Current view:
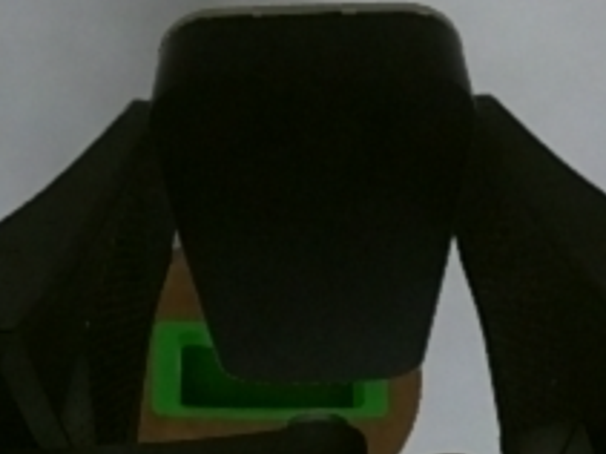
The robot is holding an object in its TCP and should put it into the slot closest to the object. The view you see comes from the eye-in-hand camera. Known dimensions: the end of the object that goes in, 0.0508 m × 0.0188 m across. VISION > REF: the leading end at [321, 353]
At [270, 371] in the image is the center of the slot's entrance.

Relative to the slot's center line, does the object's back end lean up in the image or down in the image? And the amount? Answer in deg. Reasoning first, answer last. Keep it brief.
Leading end at [321, 353]
50 mm back along its center line: [317, 257]
If it were straight, that would be at [352, 303]
The difference has a component of 47.1 px up in the image
At about 4.56 px/mm, that's 47.1 / 4.56 = 10.3 mm
Its back end leans asin(10.3 / 50) = 12° that way, so its leading end points down in the image
=> up, 12 deg
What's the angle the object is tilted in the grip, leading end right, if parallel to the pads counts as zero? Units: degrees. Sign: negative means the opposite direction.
+1
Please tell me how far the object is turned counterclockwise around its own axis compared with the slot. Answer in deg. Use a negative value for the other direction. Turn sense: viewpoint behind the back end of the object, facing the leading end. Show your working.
Across its leading end, its midline runs from [247, 354] to [395, 350]
Matched to the slot, that would run from [247, 356] to [395, 349]
So it's rolled about 1° clockwise
=> -1
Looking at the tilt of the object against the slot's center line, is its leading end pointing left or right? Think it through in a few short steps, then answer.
Leading end at [321, 353]
50 mm back along its center line: [317, 257]
If it were straight, that would be at [352, 303]
The difference has a component of 32.6 px left
At about 4.89 px/mm, that's 32.6 / 4.89 = 6.7 mm
Its back end leans asin(6.7 / 50) = 8° that way, so its leading end points right
=> right
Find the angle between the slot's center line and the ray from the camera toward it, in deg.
11 deg
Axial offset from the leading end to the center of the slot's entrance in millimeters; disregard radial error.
Hard to tell from nearly end-on: roughly 12 to 36 mm. A look from the side would help.
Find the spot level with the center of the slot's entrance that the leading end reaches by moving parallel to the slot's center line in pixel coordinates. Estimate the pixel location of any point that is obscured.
[309, 372]
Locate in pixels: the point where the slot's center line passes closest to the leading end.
[277, 352]
